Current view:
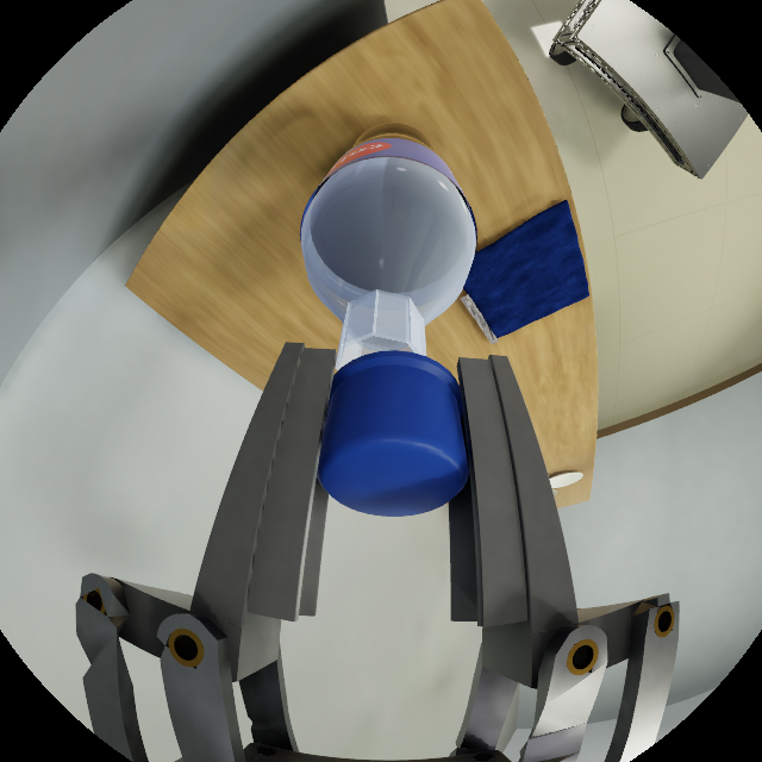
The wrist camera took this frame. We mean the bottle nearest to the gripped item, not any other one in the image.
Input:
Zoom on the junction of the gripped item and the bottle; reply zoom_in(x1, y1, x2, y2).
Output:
zoom_in(210, 230, 550, 570)
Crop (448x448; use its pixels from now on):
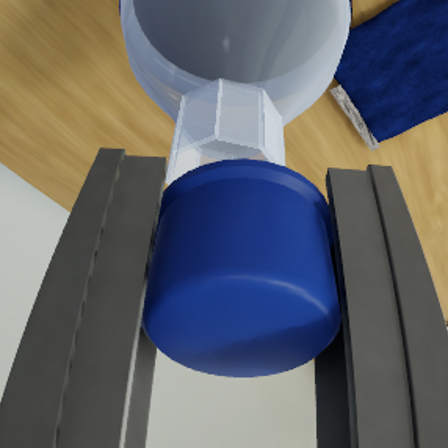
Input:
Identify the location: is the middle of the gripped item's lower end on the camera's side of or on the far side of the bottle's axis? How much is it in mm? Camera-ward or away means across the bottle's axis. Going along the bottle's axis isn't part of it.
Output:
Camera's side, 7.0 mm
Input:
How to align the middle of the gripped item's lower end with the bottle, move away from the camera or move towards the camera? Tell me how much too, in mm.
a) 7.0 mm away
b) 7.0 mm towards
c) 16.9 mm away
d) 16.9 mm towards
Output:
a
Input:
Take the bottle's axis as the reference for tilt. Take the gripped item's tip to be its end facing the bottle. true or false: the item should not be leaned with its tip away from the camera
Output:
true
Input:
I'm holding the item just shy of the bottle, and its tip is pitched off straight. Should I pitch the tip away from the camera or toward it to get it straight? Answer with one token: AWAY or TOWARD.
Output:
TOWARD
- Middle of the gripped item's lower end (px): (242, 233)
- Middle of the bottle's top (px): (223, 178)
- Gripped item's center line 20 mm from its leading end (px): (240, 324)
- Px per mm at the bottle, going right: 4.4
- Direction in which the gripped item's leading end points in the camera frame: [0.04, -0.65, 0.76]
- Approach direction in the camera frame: [0.05, -0.80, 0.60]
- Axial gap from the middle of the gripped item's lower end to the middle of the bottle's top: 18.9 mm
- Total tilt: 12°
